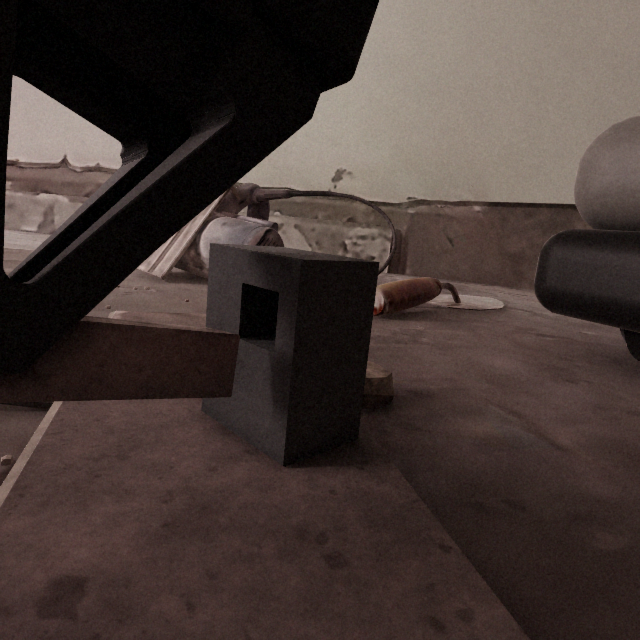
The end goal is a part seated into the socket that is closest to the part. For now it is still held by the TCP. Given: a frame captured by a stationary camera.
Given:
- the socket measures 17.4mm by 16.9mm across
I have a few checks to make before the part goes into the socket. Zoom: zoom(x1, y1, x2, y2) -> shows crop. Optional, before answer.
zoom(0, 180, 390, 570)
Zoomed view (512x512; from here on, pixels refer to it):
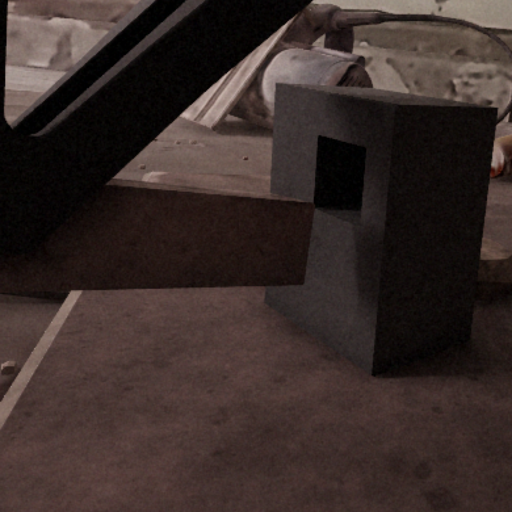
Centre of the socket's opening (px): (338, 179)
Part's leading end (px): (288, 237)
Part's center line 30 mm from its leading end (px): (129, 231)
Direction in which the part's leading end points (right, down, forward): [0.71, 0.10, 0.70]
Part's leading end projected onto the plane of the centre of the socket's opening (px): (351, 228)
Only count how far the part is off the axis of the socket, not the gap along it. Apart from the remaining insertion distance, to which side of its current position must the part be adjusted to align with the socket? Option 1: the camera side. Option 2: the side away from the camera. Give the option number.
2
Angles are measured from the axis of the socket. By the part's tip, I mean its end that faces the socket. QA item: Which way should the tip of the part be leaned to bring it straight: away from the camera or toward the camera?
The tip should be leaned 2° toward the camera.
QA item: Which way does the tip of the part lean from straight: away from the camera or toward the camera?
The tip leans 2° away from the camera.
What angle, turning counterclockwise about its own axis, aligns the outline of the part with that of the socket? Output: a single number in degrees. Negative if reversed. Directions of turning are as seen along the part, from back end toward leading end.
-6
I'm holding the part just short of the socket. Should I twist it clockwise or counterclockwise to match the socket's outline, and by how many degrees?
Clockwise, 6 degrees.
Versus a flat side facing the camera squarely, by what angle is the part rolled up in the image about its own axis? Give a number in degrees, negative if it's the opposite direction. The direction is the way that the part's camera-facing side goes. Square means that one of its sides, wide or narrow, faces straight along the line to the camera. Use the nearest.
-8
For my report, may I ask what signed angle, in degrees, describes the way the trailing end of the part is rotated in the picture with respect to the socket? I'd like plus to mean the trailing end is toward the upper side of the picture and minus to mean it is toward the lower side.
+9°
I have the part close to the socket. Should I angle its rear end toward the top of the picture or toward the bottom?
Bottom
